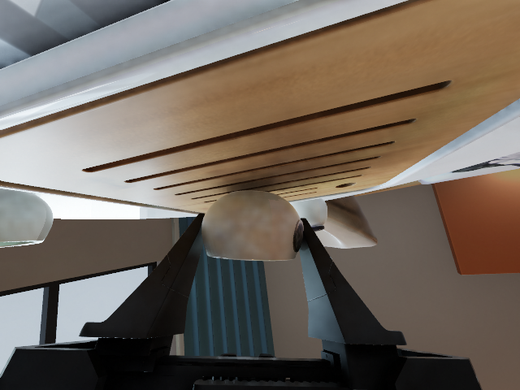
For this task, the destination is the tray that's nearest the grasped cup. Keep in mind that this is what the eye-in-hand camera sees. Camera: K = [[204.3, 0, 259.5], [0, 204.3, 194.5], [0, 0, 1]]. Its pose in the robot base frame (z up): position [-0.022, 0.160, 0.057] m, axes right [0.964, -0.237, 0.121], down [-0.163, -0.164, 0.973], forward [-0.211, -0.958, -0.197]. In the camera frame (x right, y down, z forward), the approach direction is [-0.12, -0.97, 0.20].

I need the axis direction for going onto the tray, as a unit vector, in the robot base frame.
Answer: [0.00, 0.00, -1.00]
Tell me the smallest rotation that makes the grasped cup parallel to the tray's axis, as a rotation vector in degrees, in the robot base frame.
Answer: [3, 9, 0]
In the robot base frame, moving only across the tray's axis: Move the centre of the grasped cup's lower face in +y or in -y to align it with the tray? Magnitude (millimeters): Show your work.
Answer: Move right ≈ 11.6 mm, along [0.98, -0.21, 0.00]
Move away from the camera ≈ -11.8 mm, along [-0.21, -0.98, 0.00]
y: 11.6 × -0.21 + -11.8 × -0.98 = 9.1 mm
Answer: +y, 9.1 mm
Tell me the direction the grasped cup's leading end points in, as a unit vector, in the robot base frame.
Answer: [0.15, -0.06, -0.99]
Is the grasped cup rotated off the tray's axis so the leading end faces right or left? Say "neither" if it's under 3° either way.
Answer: right
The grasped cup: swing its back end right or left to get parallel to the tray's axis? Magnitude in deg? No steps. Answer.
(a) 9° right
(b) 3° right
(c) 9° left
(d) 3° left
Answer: a
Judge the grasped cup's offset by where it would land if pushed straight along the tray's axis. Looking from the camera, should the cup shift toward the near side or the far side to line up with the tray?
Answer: Near side
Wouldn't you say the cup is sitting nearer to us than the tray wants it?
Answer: No
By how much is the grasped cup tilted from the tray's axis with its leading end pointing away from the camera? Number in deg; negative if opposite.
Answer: +1
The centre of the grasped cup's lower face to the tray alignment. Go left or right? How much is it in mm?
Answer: right, 11.6 mm
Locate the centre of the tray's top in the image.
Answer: [269, 181]
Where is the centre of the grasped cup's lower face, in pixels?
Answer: [253, 196]
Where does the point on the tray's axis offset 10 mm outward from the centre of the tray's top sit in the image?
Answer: [271, 196]
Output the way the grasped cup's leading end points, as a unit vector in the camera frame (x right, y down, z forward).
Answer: [0.04, -0.98, 0.22]
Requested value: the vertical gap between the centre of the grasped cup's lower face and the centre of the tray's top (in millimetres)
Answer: 6.1 mm
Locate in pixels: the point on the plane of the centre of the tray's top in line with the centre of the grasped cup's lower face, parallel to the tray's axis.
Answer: [252, 188]
